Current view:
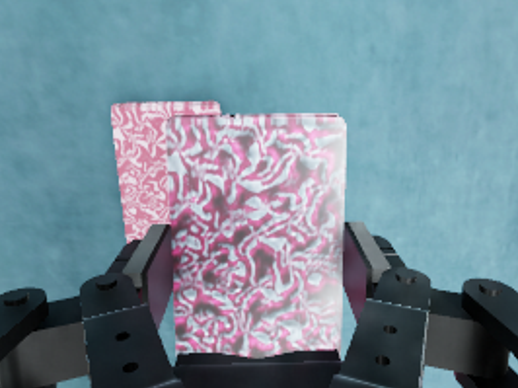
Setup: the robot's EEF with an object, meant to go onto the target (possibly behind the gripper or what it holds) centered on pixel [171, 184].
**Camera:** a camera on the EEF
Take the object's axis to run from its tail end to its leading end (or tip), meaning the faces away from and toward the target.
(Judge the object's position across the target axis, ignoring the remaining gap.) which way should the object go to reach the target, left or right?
left
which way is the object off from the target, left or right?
right
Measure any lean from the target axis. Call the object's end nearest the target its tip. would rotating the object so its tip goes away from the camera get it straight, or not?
no
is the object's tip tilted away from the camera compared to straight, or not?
yes
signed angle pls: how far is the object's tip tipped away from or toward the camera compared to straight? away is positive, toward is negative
+7°
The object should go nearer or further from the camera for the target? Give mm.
Further, 30.0 mm.
